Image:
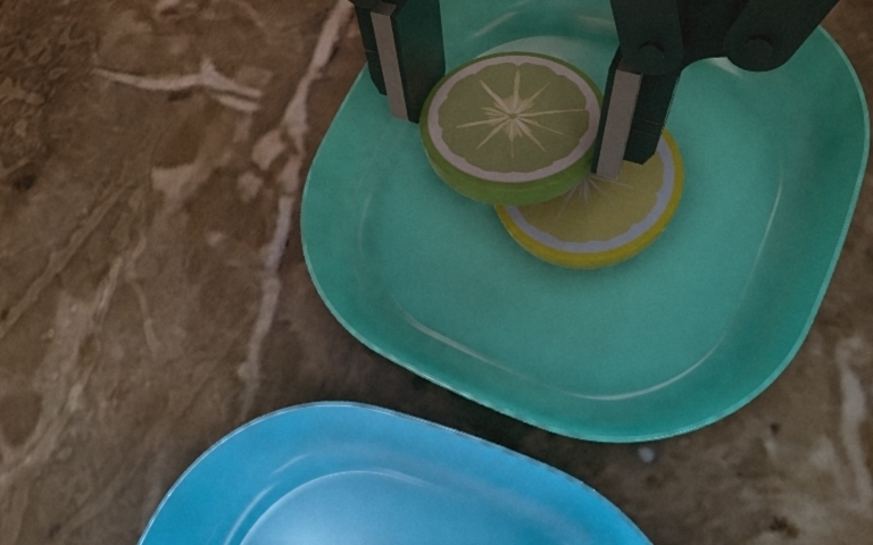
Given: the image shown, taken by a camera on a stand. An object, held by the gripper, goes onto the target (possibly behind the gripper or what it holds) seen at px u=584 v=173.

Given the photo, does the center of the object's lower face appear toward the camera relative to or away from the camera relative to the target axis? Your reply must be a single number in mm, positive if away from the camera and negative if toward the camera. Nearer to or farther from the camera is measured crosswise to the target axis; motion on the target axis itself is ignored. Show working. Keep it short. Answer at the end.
Leading end at (512, 136), target at (584, 173)
Gap along the axis ≈ 5.1 mm
Pushed straight on, it lands at (514, 146)
Its miss has a component of 34.7 px away from the camera
Scale that way ≈ 3.14 px/mm
Offset = 34.7 / 3.14 = 11.1 mm
=> +11.1
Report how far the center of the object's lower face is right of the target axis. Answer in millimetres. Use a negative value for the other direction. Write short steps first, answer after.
Leading end at (512, 136), target at (584, 173)
Gap along the axis ≈ 5.1 mm
Pushed straight on, it lands at (514, 146)
Its miss has a component of 67.1 px left
Scale that way ≈ 3.65 px/mm
Offset = 67.1 / 3.65 = 18.4 mm
=> -18.4
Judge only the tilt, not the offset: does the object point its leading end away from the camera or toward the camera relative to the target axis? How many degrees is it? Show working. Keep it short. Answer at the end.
Leading end at (512, 136)
10 mm back along its center line: (512, 110)
If it were straight, that would be at (509, 116)
The difference has a component of 5.8 px away from the camera
At about 3.22 px/mm, that's 5.8 / 3.22 = 1.8 mm
Its rear end leans asin(1.8 / 10) = 10° that way, so its leading end points toward the camera
=> 10° toward
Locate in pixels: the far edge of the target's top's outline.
(575, 93)
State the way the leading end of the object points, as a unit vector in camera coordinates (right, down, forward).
[0.10, 0.52, 0.85]
